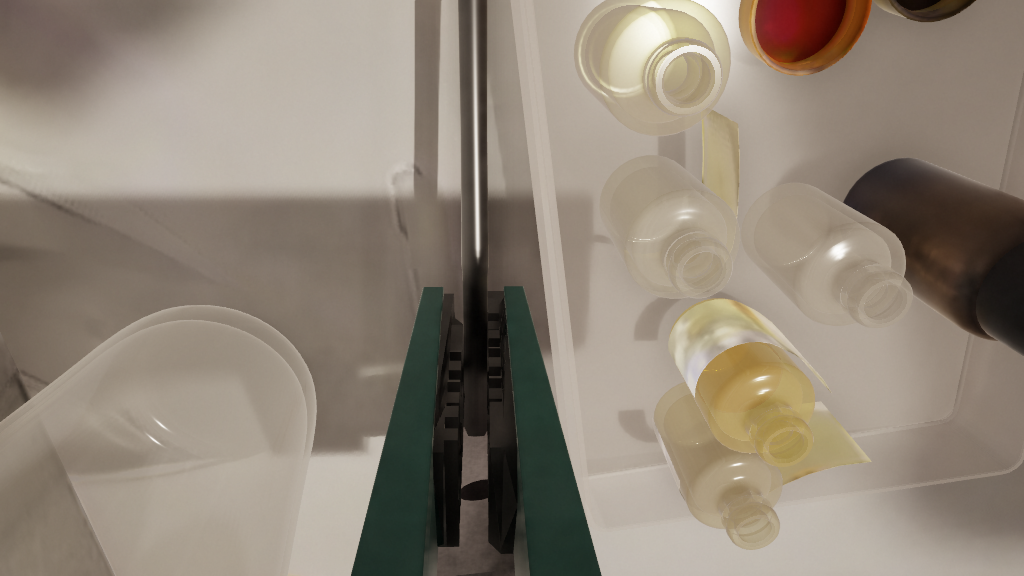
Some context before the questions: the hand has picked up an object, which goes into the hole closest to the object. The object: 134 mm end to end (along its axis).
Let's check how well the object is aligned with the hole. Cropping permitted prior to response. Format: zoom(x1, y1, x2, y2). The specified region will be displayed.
zoom(370, 326, 620, 576)
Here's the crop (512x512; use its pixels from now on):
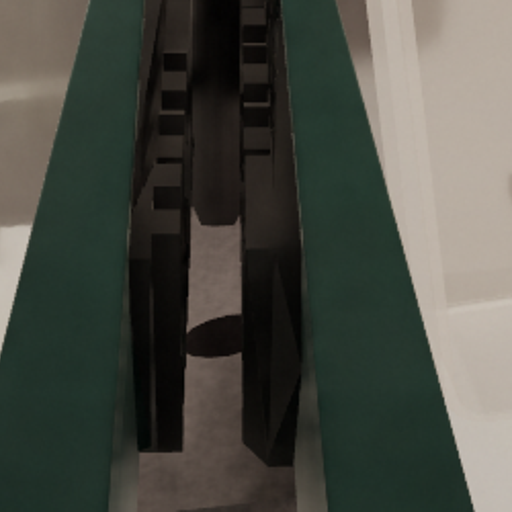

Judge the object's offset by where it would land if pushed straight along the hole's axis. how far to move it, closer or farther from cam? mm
closer, 7.6 mm

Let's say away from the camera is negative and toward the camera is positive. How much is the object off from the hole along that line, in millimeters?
-7.6 mm

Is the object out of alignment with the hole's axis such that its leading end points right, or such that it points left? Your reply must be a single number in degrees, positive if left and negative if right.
+9

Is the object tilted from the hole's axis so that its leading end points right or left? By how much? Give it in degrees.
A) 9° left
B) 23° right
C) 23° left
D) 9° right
A

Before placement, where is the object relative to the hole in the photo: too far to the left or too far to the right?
It's too far to the right.

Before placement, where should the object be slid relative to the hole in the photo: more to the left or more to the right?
It should be slid more to the left.

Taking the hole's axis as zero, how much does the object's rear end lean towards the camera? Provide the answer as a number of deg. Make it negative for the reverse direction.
-8

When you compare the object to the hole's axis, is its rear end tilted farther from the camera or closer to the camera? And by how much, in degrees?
Farther, 8°

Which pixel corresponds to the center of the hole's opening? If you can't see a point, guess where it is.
(227, 335)

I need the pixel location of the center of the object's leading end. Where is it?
(218, 224)

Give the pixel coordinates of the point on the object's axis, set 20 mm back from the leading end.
(217, 57)

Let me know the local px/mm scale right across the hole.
9.3

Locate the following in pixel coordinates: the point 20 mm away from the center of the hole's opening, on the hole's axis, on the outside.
(199, 186)

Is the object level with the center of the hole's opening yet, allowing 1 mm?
No

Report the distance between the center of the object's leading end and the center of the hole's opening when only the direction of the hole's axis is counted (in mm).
9.0 mm

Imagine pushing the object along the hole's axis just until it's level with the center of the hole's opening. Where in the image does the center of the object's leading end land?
(230, 287)

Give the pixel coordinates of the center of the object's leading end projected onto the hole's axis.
(215, 271)
